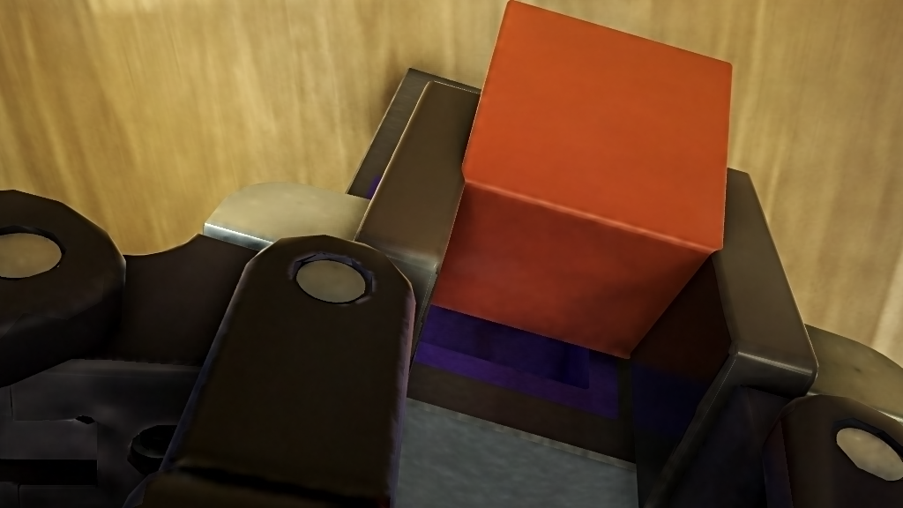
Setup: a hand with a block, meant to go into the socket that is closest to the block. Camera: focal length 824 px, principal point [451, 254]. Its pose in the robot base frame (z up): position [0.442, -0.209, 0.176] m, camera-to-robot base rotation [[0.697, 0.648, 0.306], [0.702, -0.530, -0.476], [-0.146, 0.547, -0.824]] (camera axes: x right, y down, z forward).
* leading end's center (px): [543, 244]
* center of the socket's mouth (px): [481, 281]
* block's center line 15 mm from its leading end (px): [578, 174]
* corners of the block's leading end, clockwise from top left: [466, 140], [649, 192], [629, 361], [421, 303]
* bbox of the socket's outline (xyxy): [344, 193, 589, 390]
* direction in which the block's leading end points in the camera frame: [-0.16, 0.50, 0.85]
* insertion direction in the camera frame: [-0.25, 0.79, 0.57]
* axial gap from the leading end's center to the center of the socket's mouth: 9 mm
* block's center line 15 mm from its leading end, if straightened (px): [583, 141]
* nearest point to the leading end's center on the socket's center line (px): [500, 227]
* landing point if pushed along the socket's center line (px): [522, 297]

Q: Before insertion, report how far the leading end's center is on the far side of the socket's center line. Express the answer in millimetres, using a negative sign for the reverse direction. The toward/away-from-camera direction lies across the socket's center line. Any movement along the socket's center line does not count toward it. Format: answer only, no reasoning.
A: 0

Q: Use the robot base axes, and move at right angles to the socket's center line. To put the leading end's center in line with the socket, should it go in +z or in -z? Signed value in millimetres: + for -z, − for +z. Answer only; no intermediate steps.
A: 1

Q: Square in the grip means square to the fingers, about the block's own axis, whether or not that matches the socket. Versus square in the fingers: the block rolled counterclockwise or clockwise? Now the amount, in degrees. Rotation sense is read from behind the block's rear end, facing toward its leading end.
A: 0.6 degrees counterclockwise

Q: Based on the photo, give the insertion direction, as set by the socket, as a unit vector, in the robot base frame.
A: [0.51, -0.86, 0.00]

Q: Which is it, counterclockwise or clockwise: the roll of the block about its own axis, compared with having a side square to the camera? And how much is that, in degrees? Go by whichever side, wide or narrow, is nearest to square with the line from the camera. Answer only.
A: 13.0 degrees counterclockwise

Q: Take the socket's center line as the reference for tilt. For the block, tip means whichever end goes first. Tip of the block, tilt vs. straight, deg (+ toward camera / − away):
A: -23.7°

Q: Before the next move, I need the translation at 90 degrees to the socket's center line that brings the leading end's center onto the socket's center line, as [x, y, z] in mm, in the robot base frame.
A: [-4.9, -2.9, -0.9]
